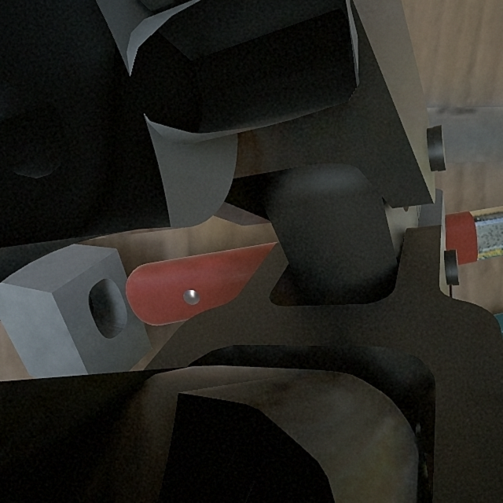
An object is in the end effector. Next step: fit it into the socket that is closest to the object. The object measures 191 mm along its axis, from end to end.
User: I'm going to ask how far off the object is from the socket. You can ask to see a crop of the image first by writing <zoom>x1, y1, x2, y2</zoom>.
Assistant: <zoom>0, 160, 280, 440</zoom>
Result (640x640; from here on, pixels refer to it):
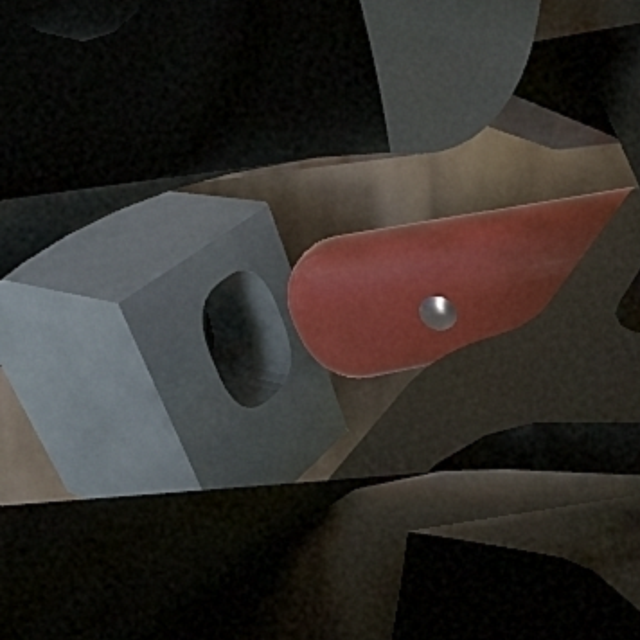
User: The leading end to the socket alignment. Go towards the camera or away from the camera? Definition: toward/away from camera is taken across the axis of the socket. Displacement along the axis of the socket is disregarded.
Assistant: away
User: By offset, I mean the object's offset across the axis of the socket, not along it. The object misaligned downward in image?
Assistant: No
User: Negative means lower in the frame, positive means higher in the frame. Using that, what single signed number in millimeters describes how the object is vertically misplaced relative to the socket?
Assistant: +3.9 mm
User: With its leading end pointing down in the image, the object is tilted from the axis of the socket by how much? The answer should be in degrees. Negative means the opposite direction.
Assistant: +19
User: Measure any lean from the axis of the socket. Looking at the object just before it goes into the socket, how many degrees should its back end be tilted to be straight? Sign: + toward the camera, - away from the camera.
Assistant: +14°
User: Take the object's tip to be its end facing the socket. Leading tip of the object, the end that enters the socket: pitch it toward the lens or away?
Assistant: Away
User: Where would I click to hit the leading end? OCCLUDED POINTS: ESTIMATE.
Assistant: [300, 316]
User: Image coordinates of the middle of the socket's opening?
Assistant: [248, 339]
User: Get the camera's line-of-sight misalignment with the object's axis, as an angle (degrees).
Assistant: 61 deg
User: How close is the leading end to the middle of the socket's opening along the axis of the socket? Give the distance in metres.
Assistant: 0.0103 m
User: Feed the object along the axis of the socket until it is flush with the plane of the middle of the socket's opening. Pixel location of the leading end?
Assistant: [240, 305]
